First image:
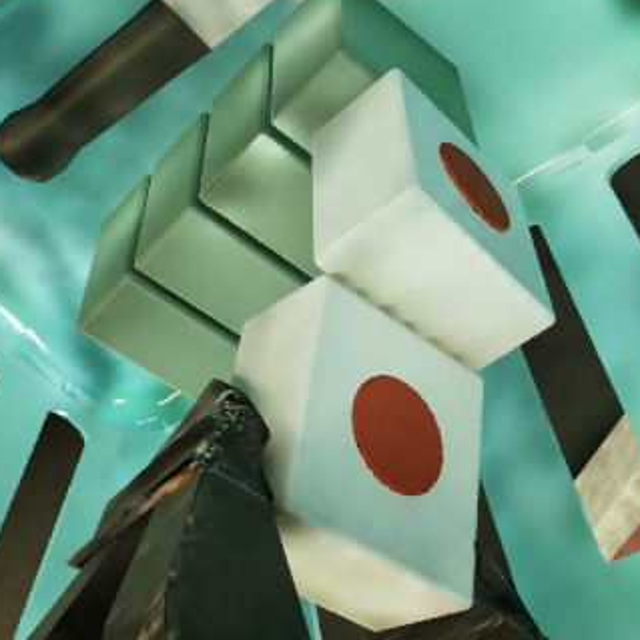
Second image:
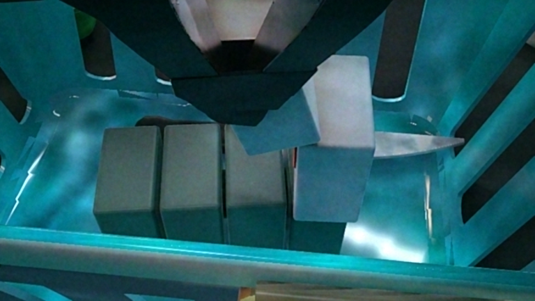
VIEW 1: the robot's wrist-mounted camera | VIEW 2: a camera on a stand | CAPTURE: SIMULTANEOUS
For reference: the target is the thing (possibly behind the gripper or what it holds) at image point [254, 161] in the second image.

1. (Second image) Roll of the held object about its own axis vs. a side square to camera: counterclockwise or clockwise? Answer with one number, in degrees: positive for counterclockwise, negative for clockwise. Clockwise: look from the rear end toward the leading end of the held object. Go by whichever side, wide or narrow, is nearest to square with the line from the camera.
-14
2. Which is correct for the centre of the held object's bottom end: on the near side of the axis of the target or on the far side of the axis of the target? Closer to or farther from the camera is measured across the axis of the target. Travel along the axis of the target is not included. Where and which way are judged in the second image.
near side
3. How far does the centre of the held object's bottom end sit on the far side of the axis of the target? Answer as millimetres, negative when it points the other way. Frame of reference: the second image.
-6.7
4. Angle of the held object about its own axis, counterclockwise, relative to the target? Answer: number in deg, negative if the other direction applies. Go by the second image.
0
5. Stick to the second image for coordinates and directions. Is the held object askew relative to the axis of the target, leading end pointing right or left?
right
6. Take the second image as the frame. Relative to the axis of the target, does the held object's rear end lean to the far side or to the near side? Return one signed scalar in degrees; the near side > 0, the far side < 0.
4
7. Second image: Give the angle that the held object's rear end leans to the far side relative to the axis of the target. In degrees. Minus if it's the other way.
-4
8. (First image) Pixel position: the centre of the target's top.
(300, 218)
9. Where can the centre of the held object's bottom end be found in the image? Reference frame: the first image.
(364, 348)
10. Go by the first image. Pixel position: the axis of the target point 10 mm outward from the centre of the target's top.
(301, 248)
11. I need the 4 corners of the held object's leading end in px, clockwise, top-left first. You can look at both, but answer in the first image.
(241, 319), (324, 269), (487, 376), (398, 415)
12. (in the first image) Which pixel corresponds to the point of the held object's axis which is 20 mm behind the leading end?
(349, 457)
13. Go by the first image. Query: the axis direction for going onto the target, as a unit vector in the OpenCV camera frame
[0.04, -0.60, 0.80]
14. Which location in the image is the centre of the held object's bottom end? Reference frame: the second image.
(280, 99)
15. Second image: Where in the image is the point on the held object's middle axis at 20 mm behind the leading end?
(260, 52)
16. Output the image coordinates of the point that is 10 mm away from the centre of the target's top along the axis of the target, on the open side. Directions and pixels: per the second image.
(254, 142)
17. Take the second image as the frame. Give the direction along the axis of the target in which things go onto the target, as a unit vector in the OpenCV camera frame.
[-0.01, 0.61, 0.80]
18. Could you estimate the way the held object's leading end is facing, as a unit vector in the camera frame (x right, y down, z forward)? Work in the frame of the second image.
[0.27, 0.53, 0.80]
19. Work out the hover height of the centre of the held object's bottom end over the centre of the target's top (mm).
38.6
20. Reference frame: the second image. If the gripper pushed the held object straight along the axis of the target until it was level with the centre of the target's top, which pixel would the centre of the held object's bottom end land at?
(276, 177)
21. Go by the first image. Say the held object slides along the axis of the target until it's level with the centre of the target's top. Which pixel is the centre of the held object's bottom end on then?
(354, 215)
